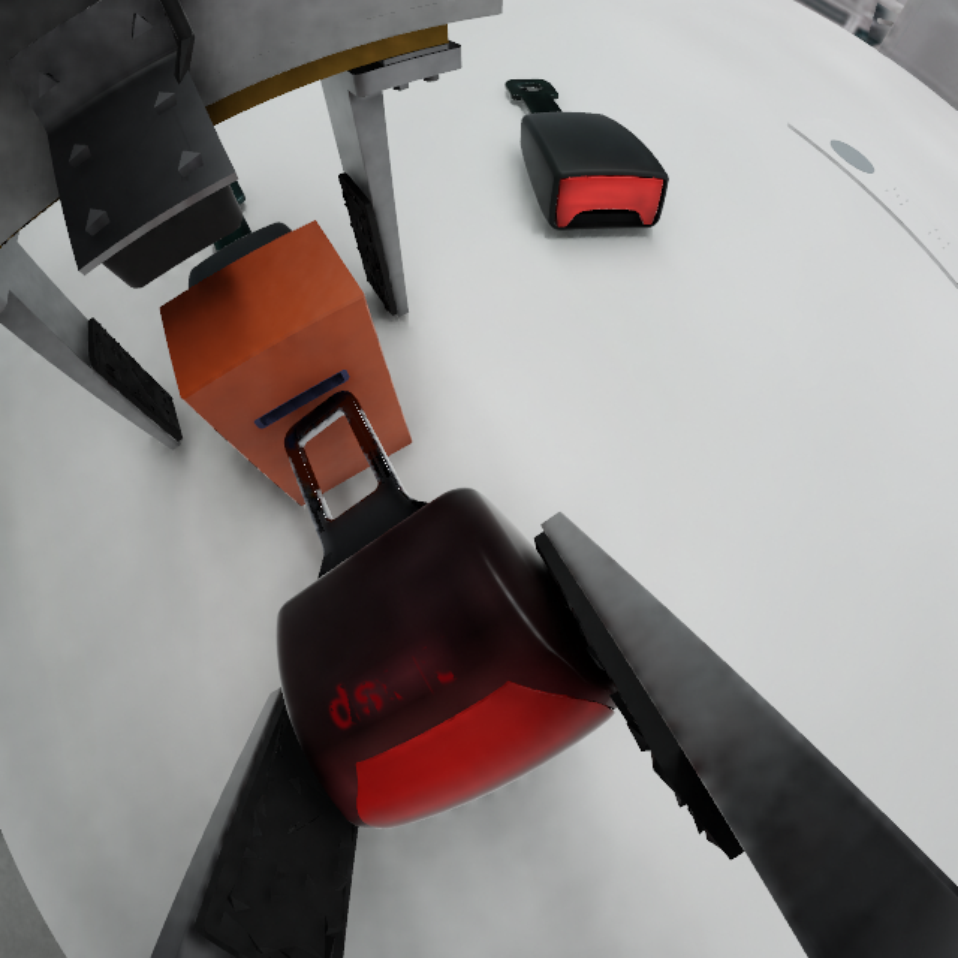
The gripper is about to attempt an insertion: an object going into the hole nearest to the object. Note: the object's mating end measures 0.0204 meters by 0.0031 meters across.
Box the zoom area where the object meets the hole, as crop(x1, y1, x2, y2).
crop(160, 200, 620, 660)
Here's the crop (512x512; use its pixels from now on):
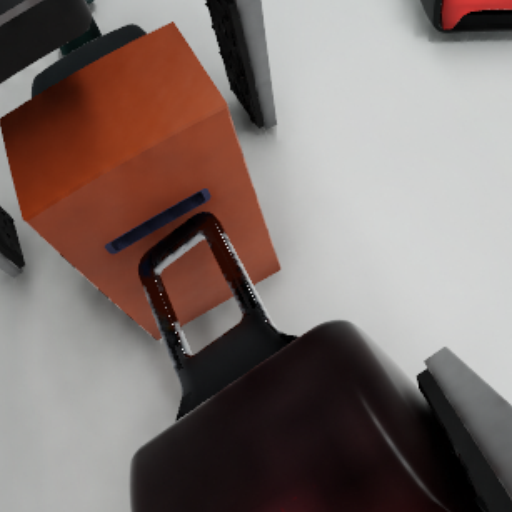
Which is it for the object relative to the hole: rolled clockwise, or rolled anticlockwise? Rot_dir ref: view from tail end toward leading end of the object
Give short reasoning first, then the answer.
Across its leading end, its midline runs from (140, 260) to (207, 209)
Matched to the hole, that would run from (135, 256) to (211, 215)
So it's rolled about 13° anticlockwise
Answer: Anticlockwise
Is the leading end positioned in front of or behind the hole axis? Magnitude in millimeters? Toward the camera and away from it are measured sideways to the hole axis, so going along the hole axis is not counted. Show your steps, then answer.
Leading end at (172, 235), hole at (158, 221)
Gap along the axis ≈ 1.7 mm
Pushed straight in, it lands at (170, 229)
Its miss has a component of 12.3 px away from the viewer
Scale that way ≈ 2.73 px/mm
Offset = 12.3 / 2.73 = 4.5 mm
Answer: Behind, 4.5 mm
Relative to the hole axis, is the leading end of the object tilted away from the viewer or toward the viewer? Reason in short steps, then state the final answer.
If it were straight, the object would be seen about 56° from end-on
It's seen about 47° from end-on
Its tail end leans 56 - 47 = 9° toward the viewer, so its leading end points away from the viewer
Answer: Away
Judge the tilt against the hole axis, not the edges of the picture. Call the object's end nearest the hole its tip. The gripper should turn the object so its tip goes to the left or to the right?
So the tip goes to the left.
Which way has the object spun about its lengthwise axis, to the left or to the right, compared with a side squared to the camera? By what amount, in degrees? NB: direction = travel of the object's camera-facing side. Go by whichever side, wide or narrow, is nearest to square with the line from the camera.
Left, 19 degrees
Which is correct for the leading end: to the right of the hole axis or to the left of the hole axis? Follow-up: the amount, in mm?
Right, 1.6 mm
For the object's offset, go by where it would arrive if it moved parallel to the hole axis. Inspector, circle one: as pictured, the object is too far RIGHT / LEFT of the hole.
Right
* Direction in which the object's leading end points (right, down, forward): [-0.48, -0.75, 0.45]
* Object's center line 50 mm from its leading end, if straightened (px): (286, 448)
